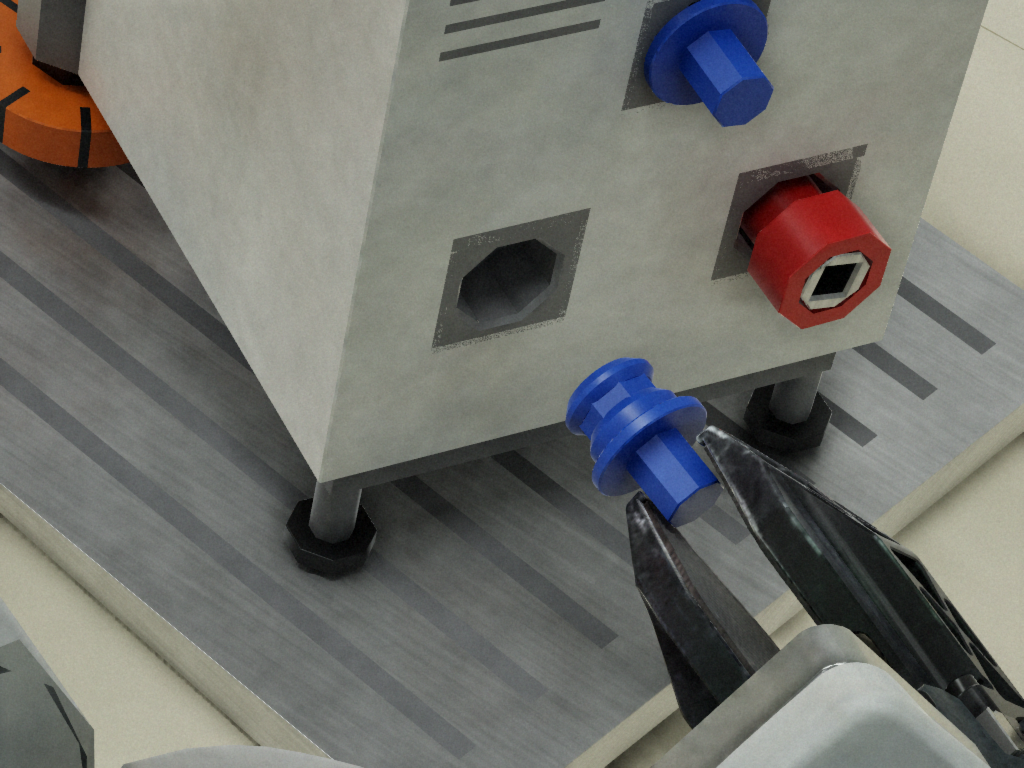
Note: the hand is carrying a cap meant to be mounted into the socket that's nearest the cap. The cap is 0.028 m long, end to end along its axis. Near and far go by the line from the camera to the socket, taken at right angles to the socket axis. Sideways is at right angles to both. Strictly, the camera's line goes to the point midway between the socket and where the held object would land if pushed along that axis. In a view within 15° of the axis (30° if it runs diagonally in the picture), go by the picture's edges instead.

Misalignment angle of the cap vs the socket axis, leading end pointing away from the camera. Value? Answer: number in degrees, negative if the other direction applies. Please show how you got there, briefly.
If it were straight, the cap would be seen about 55° from end-on
It's seen about 68° from end-on
Its back end leans 68 - 55 = 13° farther from the camera, so its leading end points closer to the camera
So: -13
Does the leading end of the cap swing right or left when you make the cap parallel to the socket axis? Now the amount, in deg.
Right, 5°
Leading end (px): (601, 386)
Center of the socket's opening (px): (509, 283)
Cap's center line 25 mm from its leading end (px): (686, 492)
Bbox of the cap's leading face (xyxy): [560, 351, 641, 420]
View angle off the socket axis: 54°
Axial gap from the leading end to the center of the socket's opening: 28.9 mm
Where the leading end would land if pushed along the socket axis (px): (527, 273)
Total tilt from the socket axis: 13°
